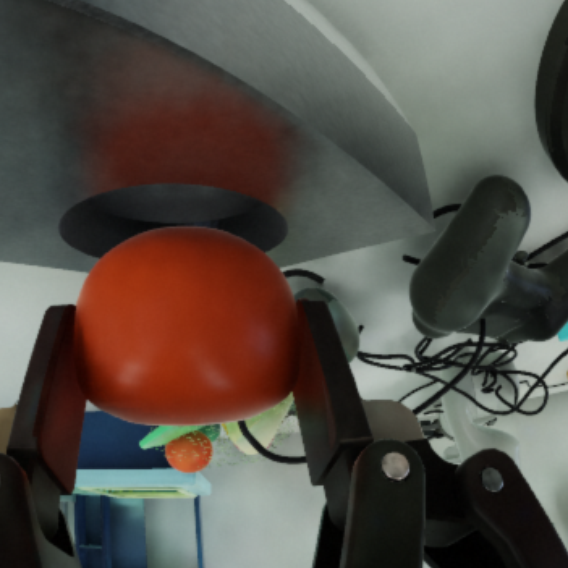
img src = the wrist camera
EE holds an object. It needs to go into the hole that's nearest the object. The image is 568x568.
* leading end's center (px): (184, 246)
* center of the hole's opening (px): (173, 236)
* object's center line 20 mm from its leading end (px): (185, 322)
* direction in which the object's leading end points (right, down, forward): [-0.03, -1.00, 0.07]
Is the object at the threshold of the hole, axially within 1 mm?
yes
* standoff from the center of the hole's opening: 0.7 mm
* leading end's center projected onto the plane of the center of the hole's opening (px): (184, 244)
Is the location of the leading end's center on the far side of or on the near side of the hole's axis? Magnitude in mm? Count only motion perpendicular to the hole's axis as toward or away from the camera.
5.7 mm to the far side
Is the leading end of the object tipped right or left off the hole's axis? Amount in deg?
0°
